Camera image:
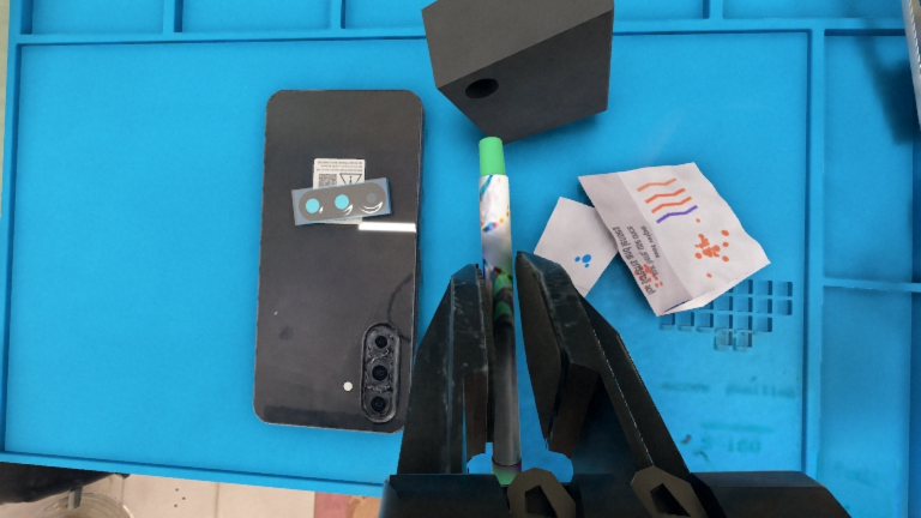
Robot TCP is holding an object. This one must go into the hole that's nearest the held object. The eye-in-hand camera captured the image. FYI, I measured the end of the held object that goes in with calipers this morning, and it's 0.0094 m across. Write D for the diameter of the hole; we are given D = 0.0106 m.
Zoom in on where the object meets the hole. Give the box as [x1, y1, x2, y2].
[410, 40, 620, 250]
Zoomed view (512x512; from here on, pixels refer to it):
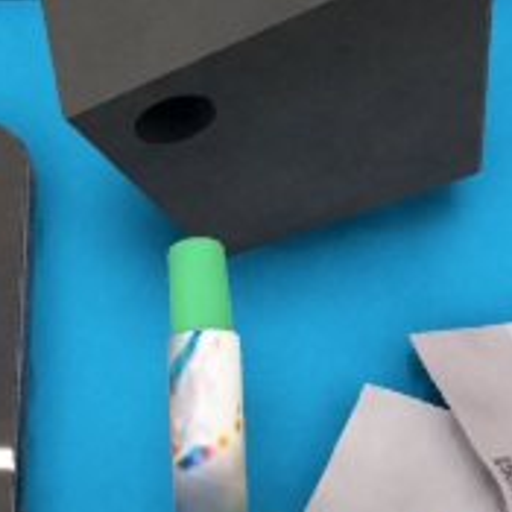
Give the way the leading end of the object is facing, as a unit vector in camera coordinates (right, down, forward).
[-0.04, -1.00, 0.01]
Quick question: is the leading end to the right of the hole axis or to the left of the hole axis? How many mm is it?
0 mm
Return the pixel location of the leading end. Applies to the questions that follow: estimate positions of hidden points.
[196, 246]
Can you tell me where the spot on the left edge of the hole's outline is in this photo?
[134, 132]
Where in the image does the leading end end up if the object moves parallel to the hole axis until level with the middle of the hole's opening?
[173, 128]
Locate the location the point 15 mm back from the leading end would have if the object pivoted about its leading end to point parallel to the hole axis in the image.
[217, 359]
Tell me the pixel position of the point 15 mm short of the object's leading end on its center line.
[200, 361]
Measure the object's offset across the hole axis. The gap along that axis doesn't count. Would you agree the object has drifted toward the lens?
No
